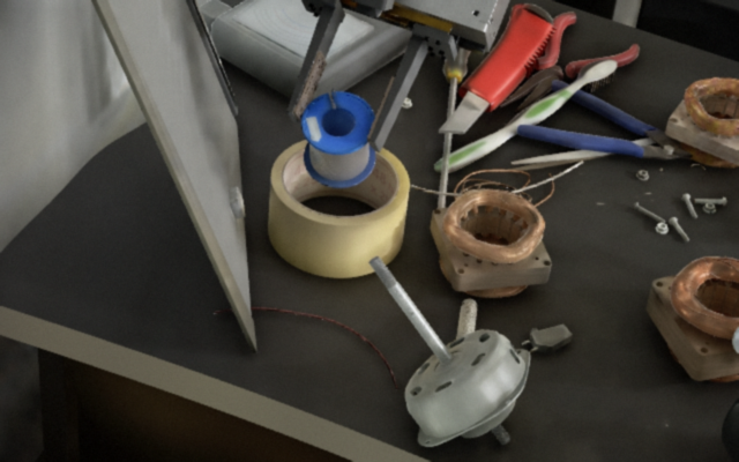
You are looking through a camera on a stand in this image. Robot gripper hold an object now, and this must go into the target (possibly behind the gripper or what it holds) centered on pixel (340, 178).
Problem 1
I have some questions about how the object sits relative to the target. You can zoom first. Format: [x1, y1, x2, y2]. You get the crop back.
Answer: [190, 50, 430, 290]
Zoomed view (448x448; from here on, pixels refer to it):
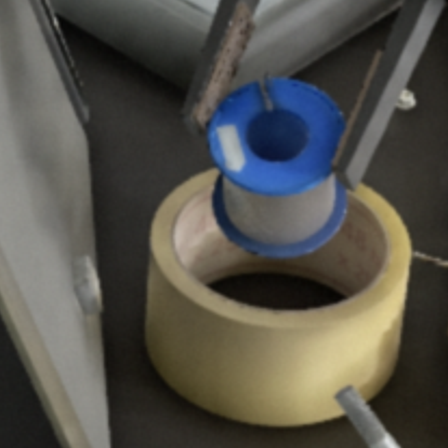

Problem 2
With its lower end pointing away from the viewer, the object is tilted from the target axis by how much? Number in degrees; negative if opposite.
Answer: 19

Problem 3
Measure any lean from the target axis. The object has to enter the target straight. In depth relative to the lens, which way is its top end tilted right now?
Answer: Toward the lens

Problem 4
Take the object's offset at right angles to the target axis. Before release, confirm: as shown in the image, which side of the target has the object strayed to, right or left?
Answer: Left

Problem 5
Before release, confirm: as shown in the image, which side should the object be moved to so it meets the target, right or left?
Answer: Right

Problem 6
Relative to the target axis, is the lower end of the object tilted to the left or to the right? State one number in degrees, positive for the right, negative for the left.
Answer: 4

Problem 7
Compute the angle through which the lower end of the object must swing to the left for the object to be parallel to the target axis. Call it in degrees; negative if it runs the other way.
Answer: 4

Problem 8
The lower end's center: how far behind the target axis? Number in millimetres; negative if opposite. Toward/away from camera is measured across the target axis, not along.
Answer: -4.7

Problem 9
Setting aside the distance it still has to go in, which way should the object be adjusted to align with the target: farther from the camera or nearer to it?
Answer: Farther
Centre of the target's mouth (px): (281, 241)
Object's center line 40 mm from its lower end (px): (277, 141)
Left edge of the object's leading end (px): (212, 197)
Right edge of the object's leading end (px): (346, 205)
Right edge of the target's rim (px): (387, 251)
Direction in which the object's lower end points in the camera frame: [0.00, 0.50, 0.86]
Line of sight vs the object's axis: 33°
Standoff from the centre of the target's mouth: 22.6 mm
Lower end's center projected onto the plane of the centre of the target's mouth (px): (274, 248)
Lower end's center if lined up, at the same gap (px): (285, 194)
